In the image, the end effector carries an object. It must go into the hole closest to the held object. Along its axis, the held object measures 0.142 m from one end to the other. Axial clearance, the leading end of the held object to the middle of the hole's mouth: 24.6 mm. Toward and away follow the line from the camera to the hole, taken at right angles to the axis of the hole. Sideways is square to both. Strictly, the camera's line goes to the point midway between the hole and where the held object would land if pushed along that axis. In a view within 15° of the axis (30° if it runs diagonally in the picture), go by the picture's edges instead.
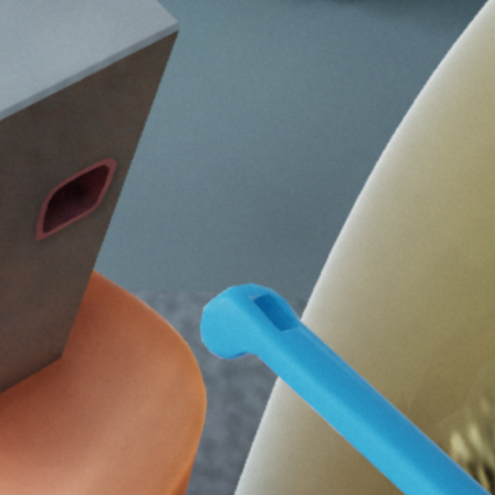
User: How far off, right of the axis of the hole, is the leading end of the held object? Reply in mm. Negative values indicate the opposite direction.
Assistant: 5
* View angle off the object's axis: 68°
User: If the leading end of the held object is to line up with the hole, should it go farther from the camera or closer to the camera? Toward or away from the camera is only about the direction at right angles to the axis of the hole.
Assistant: Farther
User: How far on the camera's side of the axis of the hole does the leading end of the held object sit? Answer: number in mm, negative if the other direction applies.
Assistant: 11
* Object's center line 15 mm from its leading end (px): (321, 399)
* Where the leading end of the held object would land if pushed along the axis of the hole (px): (80, 142)
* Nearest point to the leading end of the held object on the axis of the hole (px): (207, 346)
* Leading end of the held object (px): (224, 300)
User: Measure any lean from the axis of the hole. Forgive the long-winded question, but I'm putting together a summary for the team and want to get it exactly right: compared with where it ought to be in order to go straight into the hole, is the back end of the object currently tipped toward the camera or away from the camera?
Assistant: Toward
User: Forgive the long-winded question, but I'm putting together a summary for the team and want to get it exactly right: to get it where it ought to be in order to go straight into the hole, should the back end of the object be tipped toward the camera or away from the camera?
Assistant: Away
